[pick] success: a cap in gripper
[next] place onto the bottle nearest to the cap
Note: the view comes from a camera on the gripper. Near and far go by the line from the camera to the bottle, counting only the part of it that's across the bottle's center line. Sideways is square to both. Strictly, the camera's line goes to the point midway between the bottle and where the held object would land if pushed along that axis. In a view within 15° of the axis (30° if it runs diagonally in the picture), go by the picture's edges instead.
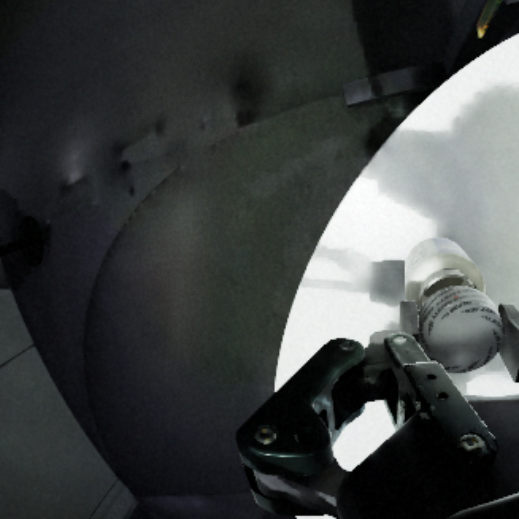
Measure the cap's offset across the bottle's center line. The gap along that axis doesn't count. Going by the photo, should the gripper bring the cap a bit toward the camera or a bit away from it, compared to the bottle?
A bit toward the camera, 2 mm.

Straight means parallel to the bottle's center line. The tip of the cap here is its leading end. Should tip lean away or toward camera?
away

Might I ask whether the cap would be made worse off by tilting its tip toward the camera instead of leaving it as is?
Yes

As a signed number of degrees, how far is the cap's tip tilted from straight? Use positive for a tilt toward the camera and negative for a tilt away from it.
+10.7°
